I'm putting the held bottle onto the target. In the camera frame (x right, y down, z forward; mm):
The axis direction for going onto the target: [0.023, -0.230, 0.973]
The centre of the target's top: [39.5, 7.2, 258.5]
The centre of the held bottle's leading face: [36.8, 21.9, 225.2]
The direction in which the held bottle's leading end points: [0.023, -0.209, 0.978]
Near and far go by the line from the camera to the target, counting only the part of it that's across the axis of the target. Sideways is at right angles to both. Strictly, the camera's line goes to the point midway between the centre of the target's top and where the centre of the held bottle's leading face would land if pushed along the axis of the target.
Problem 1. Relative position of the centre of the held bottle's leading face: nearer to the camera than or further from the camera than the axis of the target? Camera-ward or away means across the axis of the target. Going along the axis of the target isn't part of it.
further
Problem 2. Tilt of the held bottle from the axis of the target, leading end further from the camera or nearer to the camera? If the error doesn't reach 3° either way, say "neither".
neither
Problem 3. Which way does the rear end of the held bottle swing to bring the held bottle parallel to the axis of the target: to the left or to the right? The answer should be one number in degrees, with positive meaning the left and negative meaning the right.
0
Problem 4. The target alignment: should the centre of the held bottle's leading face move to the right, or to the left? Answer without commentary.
right
